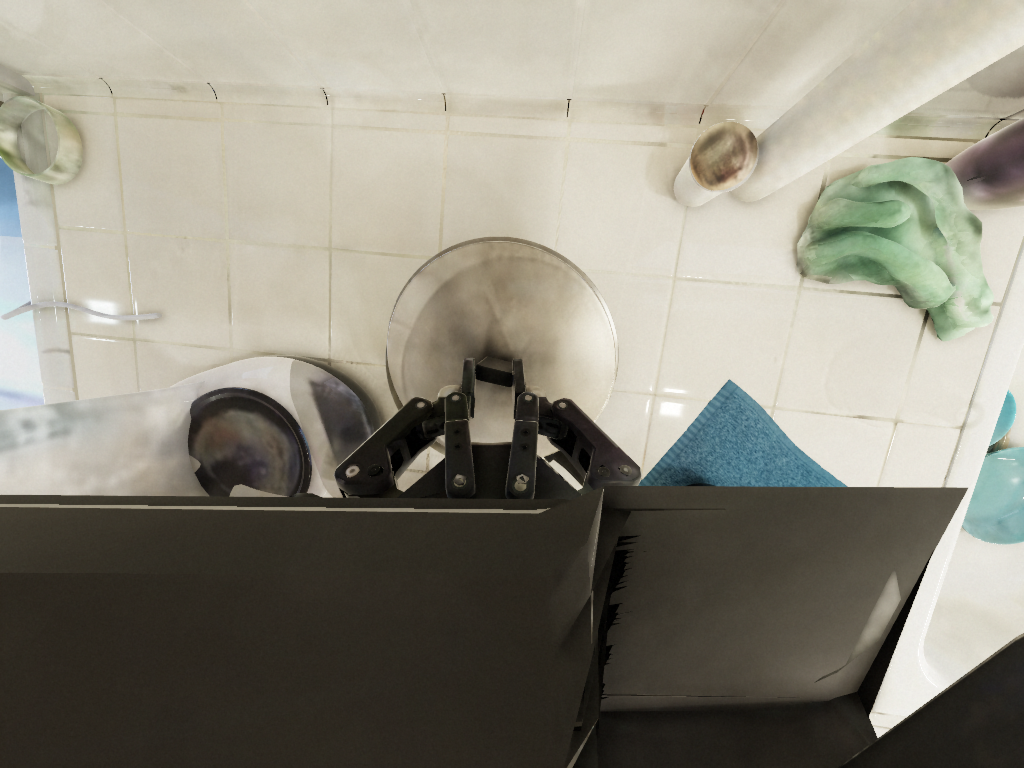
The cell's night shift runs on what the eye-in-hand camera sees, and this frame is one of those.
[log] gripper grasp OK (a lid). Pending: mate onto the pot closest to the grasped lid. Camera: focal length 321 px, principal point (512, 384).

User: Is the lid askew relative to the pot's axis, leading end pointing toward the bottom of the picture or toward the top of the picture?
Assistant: Up
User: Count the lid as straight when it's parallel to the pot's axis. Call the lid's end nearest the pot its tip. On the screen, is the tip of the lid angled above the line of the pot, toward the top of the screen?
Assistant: Yes
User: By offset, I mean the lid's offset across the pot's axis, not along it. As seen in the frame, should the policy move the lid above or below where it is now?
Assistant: Below
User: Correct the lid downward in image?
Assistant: Yes
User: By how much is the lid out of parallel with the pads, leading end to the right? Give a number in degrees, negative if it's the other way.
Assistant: 7
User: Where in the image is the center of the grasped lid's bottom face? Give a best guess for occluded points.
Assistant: (500, 362)
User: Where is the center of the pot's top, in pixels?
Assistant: (486, 366)
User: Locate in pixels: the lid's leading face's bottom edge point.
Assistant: (503, 462)
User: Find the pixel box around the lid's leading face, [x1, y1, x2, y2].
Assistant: [387, 237, 618, 461]
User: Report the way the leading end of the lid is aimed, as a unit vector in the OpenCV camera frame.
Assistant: [0.07, -0.32, 0.95]
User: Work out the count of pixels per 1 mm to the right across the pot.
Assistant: 1.2
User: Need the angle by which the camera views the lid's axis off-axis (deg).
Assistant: 16°
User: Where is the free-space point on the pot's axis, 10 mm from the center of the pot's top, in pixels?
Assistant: (484, 367)
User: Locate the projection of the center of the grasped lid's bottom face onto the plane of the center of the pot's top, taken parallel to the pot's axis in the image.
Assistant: (503, 360)
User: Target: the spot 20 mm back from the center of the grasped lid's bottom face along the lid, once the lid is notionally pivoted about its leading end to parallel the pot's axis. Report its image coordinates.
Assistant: (497, 364)
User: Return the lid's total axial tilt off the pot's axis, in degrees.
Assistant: 10°
